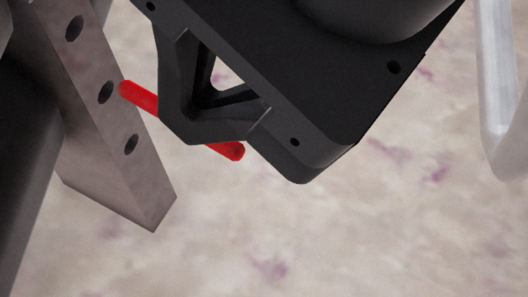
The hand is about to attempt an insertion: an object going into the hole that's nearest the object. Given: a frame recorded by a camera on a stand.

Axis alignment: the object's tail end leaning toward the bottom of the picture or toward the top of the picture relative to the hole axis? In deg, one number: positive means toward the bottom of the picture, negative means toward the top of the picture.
2
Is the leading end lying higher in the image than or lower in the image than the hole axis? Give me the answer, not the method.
Higher
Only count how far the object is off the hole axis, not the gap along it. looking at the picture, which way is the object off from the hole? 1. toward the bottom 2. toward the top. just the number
2
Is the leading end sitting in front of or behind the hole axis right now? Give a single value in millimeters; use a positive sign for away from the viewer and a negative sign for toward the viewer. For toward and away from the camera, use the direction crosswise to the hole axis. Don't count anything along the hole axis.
-8.9
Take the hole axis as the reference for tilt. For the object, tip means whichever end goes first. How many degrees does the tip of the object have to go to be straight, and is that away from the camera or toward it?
3°, toward the camera
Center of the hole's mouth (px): [105, 92]
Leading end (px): [120, 85]
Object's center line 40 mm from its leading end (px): [217, 141]
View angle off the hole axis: 64°
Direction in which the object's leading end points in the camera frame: [-0.82, -0.46, 0.35]
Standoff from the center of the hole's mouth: 7.9 mm
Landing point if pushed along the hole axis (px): [101, 75]
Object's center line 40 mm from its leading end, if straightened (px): [222, 137]
